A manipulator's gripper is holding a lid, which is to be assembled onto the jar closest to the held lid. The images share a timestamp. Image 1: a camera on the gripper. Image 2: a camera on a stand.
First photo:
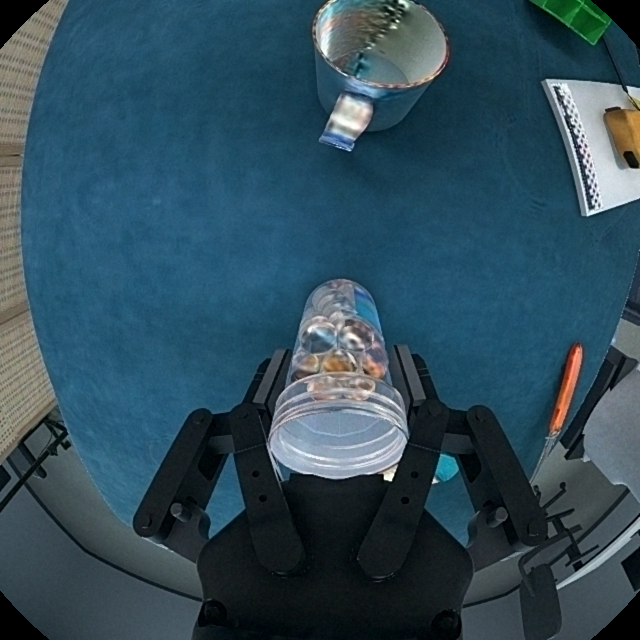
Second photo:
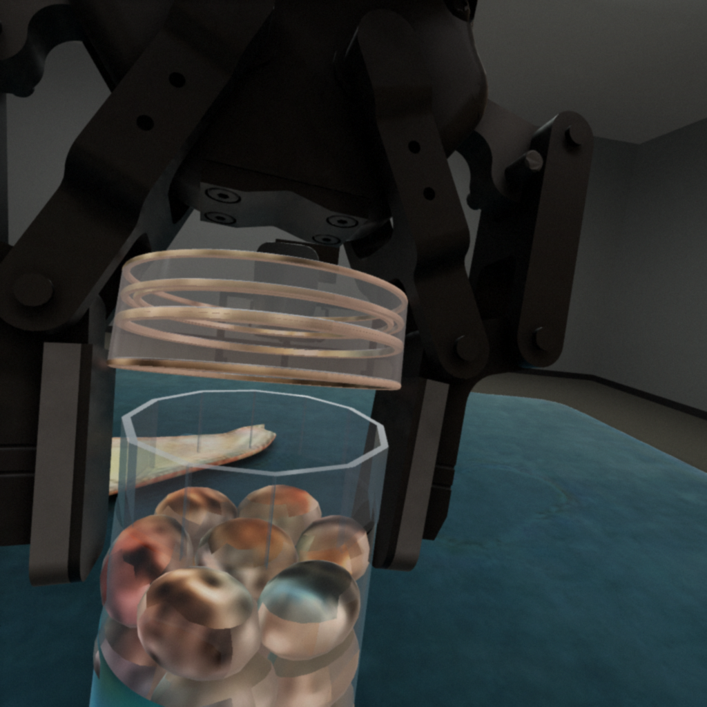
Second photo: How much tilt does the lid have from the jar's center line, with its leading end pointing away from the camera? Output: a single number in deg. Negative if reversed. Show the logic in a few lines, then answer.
Leading end at (262, 379)
10 mm back along its center line: (266, 330)
If it were straight, that would be at (266, 329)
The difference has a component of 1.4 px away from the camera
At about 0.58 px/mm, that's 1.4 / 0.58 = 2.4 mm
Its back end leans asin(2.4 / 10) = 14° that way, so its leading end points towards the camera
Answer: -14
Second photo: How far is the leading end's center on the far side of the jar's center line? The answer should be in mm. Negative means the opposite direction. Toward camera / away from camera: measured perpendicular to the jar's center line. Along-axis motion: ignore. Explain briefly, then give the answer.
The second photo: leading end at (262, 379), jar at (262, 421)
The first photo: leading end at (340, 415), jar at (338, 397)
Let g be the gap along the axis, d the offset away from the second photo's camera, and s the offset to the right in the second photo
s ≈ -0.9 mm
In the second photo it looks 8.1 mm out along the axis: 0.95 g + 0.3 d = 8.1
In the first photo it looks 8.0 mm out along the axis: 0.6 g + 0.8 d - 0.08 s = 8.0
Solving: g = 7.1 mm, d = 4.6 mm
Answer: 4.6
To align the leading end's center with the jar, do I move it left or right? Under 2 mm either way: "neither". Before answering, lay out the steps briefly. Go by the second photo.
Leading end at (262, 379), jar at (262, 421)
Gap along the axis ≈ 7.1 mm
Pushed straight on, it lands at (258, 414)
Its miss has a component of 4.7 px left
Scale that way ≈ 5.19 px/mm
Offset = 4.7 / 5.19 = 0.9 mm
Answer: neither
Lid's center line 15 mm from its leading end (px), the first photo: (339, 445)
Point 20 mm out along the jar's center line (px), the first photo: (339, 427)
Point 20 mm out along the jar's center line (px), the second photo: (272, 317)
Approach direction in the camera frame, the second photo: [-0.12, 0.98, 0.15]
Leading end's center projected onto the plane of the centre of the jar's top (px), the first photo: (339, 405)
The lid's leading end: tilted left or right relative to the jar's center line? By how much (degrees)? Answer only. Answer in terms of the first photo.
Right, 1 degree
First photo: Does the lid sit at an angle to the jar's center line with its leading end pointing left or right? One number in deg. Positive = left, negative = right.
-1
